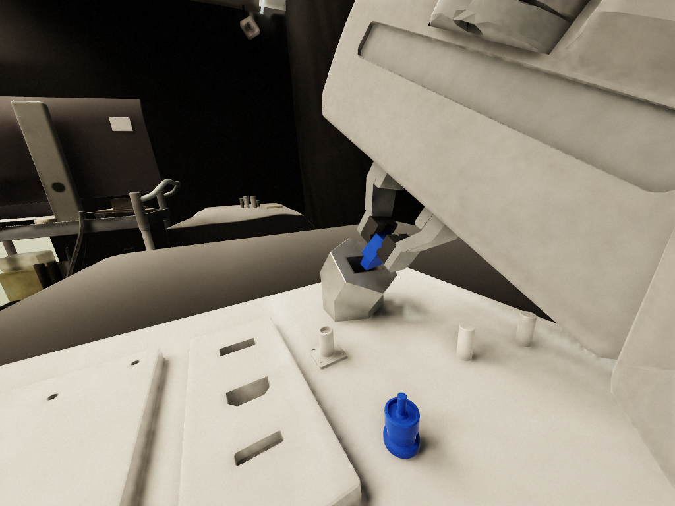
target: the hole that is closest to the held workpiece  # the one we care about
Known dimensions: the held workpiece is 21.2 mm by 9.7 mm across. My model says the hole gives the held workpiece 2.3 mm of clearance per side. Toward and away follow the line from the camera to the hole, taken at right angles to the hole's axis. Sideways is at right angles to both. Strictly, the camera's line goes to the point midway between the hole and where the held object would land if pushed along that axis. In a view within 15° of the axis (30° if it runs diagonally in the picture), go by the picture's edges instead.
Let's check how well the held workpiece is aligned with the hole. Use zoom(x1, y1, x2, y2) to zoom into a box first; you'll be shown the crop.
zoom(300, 210, 400, 310)
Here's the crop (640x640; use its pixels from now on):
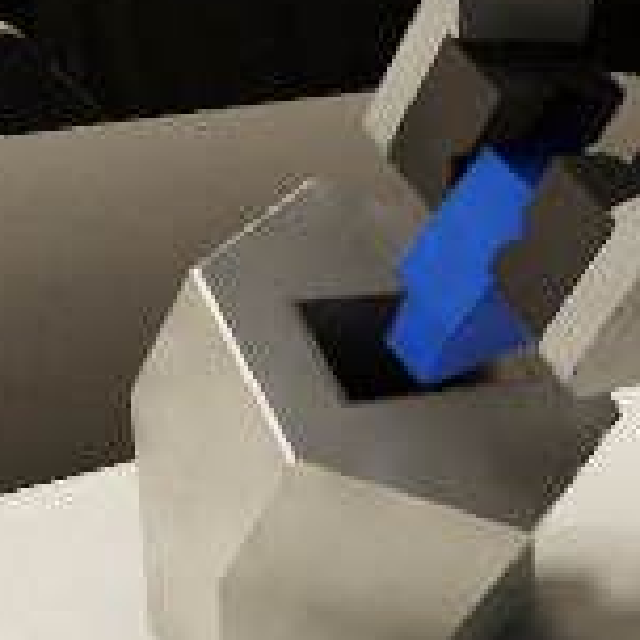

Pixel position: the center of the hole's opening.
(414, 340)

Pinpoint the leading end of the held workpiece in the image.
(467, 339)

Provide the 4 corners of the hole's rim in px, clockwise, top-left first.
(293, 301), (472, 286), (532, 378), (349, 402)

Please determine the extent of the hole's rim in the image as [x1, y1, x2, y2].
[293, 286, 532, 402]

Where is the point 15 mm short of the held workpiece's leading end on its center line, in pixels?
(516, 239)

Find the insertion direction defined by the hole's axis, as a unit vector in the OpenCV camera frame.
[-0.35, 0.67, 0.65]

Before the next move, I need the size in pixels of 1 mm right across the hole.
8.9

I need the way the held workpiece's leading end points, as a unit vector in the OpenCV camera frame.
[-0.23, 0.70, 0.68]

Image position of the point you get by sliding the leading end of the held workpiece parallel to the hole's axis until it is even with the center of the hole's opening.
(437, 383)

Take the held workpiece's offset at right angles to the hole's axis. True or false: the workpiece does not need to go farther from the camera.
False

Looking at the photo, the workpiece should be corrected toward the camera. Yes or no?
No

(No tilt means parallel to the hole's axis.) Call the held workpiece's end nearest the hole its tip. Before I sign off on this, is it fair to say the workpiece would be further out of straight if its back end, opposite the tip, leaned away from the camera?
No

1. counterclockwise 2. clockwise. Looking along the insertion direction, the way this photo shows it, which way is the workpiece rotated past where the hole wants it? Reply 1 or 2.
1

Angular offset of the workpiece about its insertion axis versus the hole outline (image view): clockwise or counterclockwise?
counterclockwise
